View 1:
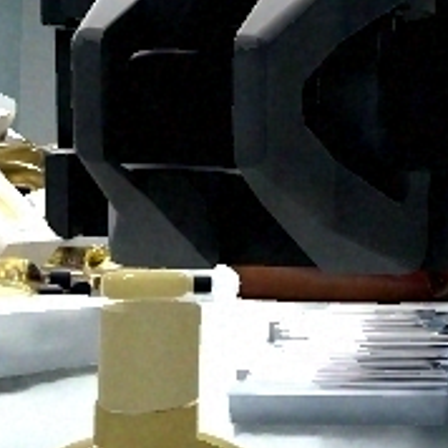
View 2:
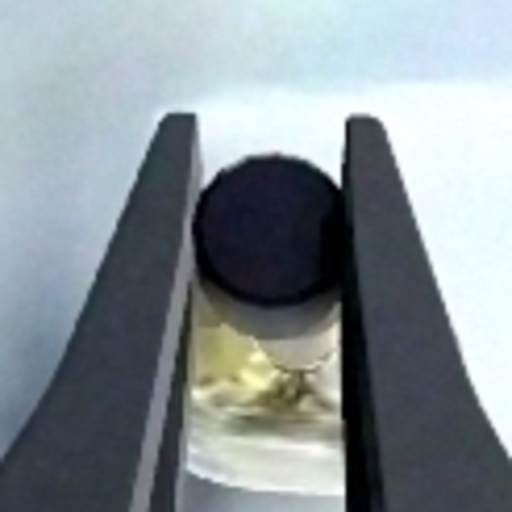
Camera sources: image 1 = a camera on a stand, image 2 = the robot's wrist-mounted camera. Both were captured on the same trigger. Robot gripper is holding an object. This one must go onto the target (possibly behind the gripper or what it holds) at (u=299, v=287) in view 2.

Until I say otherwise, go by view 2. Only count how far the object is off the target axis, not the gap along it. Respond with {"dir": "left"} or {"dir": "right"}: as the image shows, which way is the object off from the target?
{"dir": "left"}

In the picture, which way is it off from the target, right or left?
left

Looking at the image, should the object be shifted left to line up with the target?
No

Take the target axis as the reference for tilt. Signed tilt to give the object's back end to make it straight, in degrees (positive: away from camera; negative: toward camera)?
+2°

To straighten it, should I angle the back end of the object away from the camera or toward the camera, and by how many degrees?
Away from the camera, 2 degrees

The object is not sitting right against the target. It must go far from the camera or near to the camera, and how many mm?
Far from the camera, by 2.9 mm.

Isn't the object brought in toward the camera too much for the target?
Yes

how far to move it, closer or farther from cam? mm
farther, 2.9 mm
